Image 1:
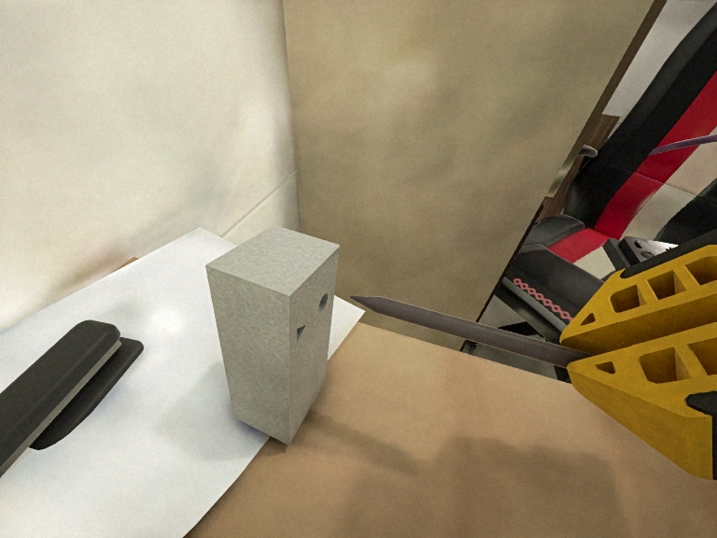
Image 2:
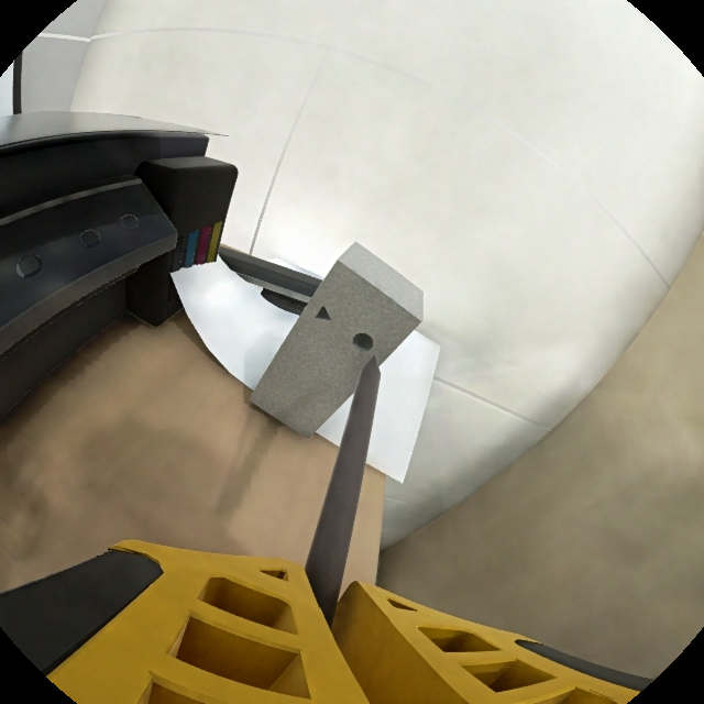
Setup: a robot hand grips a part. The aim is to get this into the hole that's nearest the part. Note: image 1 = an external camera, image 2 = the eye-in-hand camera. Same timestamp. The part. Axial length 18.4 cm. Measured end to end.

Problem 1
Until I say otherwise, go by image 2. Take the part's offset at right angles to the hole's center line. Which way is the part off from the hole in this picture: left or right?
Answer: right
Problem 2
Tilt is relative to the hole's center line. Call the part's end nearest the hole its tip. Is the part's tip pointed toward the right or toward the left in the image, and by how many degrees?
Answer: Toward the left, 2°
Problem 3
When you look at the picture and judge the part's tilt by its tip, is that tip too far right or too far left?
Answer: The tip is too far left.
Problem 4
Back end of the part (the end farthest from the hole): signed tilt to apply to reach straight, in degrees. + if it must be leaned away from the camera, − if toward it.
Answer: 3°
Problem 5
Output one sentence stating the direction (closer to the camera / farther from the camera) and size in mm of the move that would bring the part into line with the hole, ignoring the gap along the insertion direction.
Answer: Move it 2.4 mm farther from the camera.
